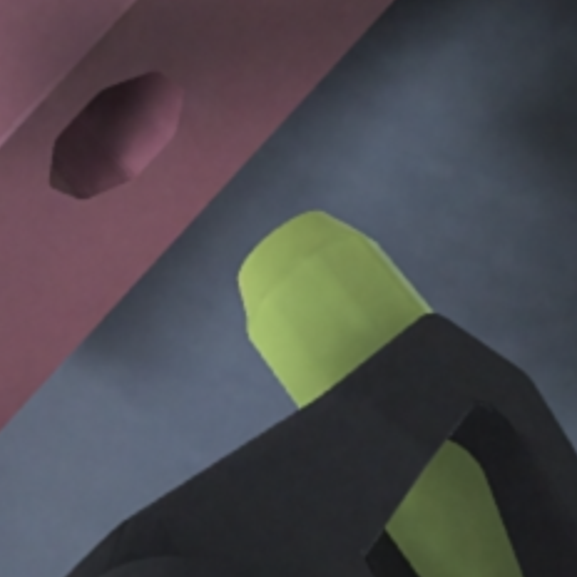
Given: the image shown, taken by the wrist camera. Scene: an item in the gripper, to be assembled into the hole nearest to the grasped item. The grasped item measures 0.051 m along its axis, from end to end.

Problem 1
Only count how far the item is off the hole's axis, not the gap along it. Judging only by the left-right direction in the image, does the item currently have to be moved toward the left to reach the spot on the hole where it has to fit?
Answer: Yes

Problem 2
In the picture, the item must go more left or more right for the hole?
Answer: More left

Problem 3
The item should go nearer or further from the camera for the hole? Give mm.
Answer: Nearer, 13.1 mm.

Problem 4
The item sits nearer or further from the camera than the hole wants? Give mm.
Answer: Further, 13.1 mm.

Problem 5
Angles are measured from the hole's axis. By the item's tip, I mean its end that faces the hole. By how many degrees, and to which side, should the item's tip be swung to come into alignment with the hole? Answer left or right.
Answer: 5 degrees, left

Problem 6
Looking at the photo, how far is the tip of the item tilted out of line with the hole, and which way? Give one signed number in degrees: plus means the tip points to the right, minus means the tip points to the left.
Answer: 5°

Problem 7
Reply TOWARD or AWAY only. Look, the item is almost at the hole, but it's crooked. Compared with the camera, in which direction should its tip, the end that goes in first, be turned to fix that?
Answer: AWAY
